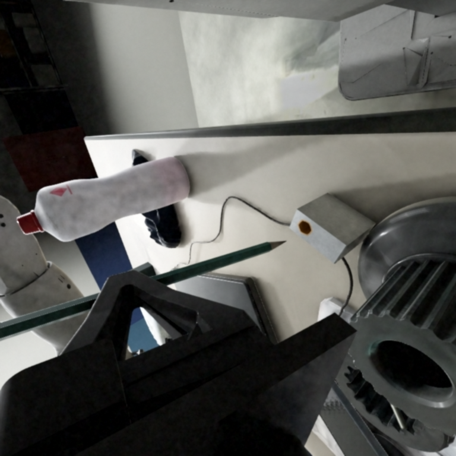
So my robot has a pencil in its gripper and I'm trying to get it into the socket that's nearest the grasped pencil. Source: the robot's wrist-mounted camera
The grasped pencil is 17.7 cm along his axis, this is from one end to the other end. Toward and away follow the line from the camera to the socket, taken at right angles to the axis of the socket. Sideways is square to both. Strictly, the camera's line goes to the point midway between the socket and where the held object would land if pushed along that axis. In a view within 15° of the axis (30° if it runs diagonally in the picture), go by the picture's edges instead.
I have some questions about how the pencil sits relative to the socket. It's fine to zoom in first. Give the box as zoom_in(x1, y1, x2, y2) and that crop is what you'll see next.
zoom_in(250, 180, 360, 290)
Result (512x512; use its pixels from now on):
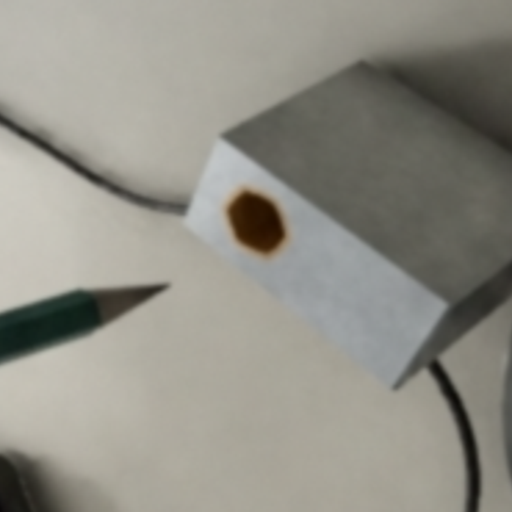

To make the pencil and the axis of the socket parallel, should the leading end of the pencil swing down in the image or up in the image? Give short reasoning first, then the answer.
Leading end at [171, 284]
20 mm back along its center line: [76, 314]
If it were straight, that would be at [86, 336]
The difference has a component of 23.9 px up in the image
At about 6.62 px/mm, that's 23.9 / 6.62 = 3.6 mm
Its tail end leans asin(3.6 / 20) = 10° that way, so its leading end points down in the image
=> up

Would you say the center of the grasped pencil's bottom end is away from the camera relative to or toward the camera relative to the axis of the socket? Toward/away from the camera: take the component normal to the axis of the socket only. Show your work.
Leading end at [171, 284], socket at [255, 222]
Gap along the axis ≈ 32.2 mm
Pushed straight in, it lands at [290, 211]
Its miss has a component of 35.0 px toward the camera
Scale that way ≈ 4.22 px/mm
Offset = 35.0 / 4.22 = 8.3 mm
=> toward
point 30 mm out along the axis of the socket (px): [146, 288]
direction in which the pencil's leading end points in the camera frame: [0.84, -0.20, 0.50]
